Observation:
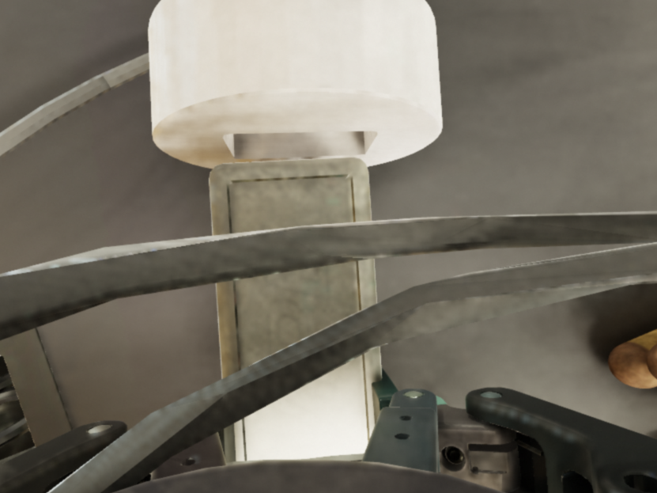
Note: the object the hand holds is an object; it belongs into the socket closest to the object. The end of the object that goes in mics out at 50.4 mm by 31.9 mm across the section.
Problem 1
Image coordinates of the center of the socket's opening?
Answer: (301, 145)

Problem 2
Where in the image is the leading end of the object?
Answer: (289, 167)

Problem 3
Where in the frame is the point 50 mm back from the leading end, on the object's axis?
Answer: (300, 313)

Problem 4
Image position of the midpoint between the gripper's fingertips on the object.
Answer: (305, 398)

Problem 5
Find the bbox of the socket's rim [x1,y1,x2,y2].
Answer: [220, 129, 380, 159]

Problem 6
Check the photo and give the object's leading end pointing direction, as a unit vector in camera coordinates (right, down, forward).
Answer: [-0.07, -1.00, 0.01]

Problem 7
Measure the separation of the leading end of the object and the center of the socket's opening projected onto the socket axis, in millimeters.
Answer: 9 mm

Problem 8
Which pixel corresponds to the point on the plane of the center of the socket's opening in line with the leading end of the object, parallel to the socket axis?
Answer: (288, 142)

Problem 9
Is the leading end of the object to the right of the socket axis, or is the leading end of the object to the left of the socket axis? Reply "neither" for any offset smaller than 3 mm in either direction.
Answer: left

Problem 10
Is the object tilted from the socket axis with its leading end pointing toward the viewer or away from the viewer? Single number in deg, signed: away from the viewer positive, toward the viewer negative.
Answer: -2

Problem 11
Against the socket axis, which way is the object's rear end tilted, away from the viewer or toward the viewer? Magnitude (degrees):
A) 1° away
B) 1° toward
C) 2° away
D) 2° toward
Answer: C

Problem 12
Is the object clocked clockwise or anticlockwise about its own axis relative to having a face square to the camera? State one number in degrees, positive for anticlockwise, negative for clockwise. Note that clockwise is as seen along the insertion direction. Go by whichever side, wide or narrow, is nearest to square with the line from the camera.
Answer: 0

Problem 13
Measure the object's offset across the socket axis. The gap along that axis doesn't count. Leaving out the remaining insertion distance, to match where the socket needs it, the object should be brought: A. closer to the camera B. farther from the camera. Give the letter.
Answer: B

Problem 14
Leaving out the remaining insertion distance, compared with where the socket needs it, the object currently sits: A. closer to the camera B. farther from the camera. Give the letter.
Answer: A
